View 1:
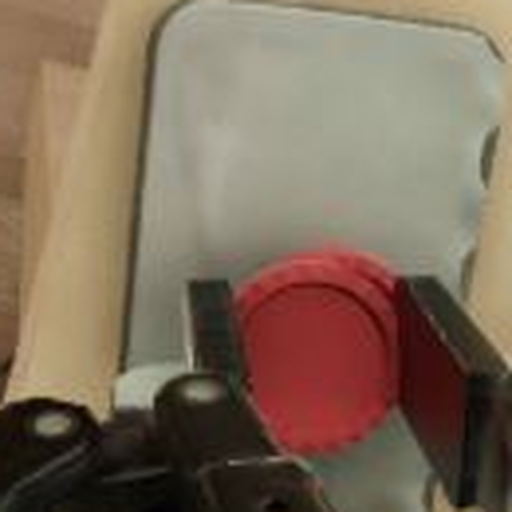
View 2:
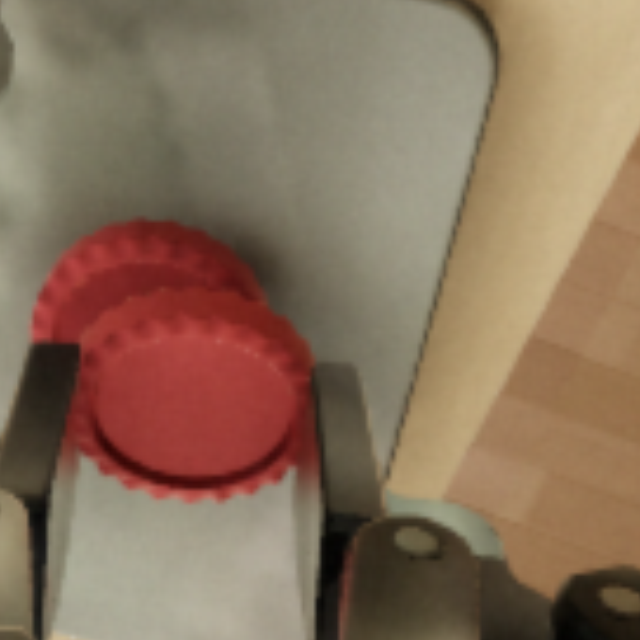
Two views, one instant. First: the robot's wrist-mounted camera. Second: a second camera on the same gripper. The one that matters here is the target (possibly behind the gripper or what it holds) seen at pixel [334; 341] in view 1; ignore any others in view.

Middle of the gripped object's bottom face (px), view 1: (305, 353)
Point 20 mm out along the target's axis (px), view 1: (370, 388)
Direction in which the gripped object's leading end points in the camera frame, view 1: [0.00, -0.05, 1.00]
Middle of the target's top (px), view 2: (148, 348)
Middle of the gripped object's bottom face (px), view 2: (194, 380)
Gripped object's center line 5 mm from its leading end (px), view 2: (192, 408)
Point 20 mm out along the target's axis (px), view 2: (125, 436)
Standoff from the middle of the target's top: 5 mm
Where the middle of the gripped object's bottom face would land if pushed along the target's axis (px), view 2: (198, 357)
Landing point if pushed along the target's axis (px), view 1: (297, 341)

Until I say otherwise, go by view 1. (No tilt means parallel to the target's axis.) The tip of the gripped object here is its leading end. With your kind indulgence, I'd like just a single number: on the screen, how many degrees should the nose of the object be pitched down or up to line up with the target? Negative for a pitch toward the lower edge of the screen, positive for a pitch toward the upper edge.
+12°

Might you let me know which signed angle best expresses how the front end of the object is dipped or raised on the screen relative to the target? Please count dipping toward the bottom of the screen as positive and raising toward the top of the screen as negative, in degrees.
+12°

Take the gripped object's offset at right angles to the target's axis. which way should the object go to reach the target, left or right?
right

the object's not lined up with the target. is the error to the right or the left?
to the left
